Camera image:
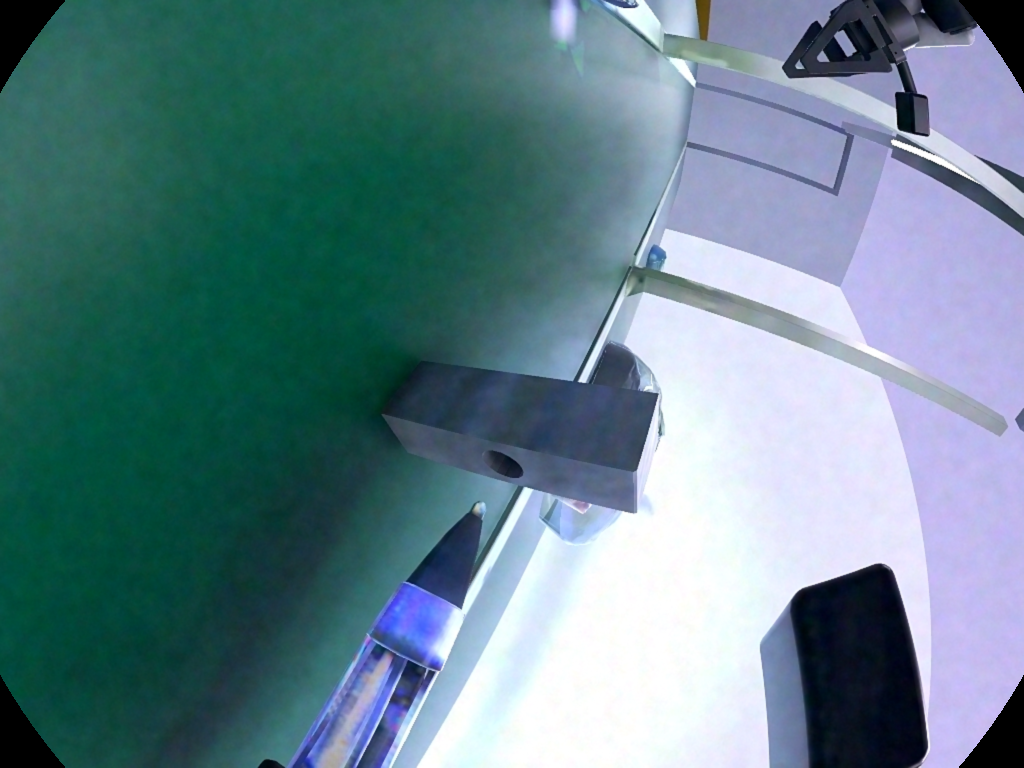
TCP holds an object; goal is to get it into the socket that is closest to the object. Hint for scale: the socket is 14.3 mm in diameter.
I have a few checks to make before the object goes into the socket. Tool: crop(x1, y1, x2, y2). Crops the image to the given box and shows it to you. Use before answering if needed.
crop(340, 400, 560, 620)
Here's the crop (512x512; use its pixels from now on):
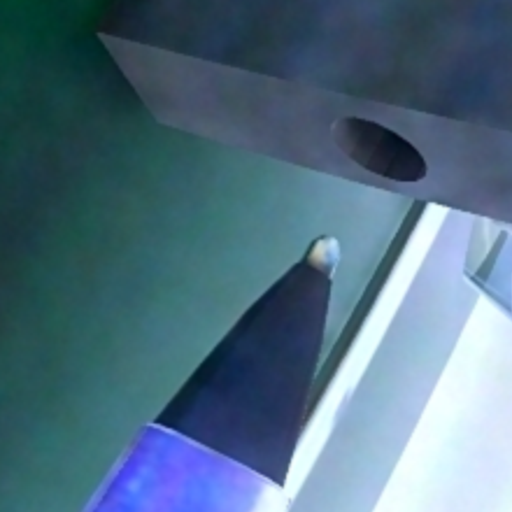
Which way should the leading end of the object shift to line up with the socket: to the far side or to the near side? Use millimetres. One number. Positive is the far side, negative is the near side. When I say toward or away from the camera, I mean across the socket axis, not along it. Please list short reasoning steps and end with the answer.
Leading end at x=330, y=239, socket at x=378, y=150
Gap along the axis ≈ 13.6 mm
Pushed straight in, it lands at x=375, y=158
Its miss has a component of 8.2 px to the far side
Scale that way ≈ 3.1 px/mm
Offset = 8.2 / 3.1 = 2.6 mm
=> -2.6
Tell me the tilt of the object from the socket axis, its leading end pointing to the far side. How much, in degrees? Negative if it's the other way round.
2
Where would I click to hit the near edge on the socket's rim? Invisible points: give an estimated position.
x=389, y=129
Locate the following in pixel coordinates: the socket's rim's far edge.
x=367, y=169
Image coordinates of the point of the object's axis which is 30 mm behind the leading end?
x=226, y=440
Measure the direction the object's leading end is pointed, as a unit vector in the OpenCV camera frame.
[0.39, -0.69, 0.61]
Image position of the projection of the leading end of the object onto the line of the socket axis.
x=332, y=233
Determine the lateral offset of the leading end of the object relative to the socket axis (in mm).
2.7 mm
